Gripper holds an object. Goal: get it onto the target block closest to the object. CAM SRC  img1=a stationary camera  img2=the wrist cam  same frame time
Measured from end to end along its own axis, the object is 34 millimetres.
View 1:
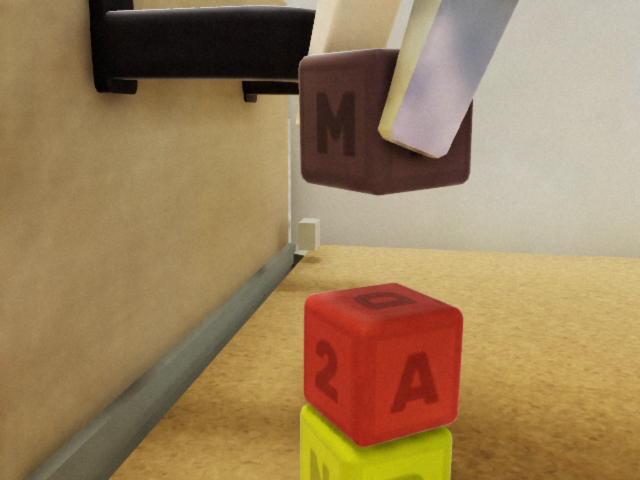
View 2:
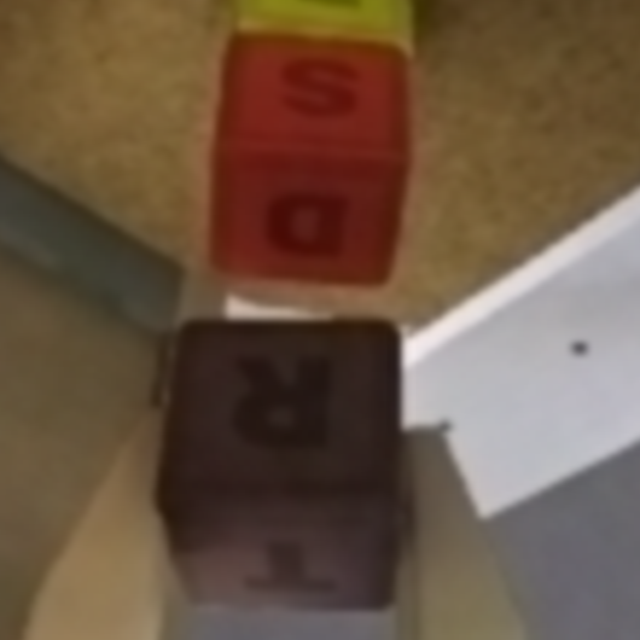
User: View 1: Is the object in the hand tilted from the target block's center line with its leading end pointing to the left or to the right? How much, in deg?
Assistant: Right, 1°
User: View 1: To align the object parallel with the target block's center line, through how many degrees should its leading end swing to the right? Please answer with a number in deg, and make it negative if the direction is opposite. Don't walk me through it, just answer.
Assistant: -1
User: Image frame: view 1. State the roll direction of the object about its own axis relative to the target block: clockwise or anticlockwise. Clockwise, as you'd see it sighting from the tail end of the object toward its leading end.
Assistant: Anticlockwise
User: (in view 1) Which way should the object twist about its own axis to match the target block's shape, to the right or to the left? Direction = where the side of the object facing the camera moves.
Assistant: Left
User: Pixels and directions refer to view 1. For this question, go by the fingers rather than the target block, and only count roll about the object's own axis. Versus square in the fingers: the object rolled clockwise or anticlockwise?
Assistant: Anticlockwise
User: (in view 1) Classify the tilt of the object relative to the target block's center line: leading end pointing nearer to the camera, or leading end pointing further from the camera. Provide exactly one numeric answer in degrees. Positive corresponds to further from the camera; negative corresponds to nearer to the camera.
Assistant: +2
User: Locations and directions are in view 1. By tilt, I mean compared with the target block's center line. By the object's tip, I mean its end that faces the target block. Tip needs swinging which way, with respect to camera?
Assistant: Toward the camera.
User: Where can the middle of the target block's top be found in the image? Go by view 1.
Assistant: [381, 299]
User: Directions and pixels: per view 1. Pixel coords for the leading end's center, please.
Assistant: [383, 184]
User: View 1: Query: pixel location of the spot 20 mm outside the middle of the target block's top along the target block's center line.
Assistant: [383, 229]
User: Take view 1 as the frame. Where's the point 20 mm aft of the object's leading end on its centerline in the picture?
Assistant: [384, 109]
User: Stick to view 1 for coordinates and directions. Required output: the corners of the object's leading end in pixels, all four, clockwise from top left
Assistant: [299, 183], [388, 174], [471, 185], [377, 198]
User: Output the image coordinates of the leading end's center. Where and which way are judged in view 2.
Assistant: [293, 374]
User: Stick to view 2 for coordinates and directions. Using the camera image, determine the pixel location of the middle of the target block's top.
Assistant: [305, 226]
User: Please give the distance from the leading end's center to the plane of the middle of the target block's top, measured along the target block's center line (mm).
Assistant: 32 mm
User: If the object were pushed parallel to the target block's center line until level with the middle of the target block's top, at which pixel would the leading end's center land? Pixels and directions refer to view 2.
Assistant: [304, 227]
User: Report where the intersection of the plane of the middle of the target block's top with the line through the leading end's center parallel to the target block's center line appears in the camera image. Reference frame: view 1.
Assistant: [380, 299]
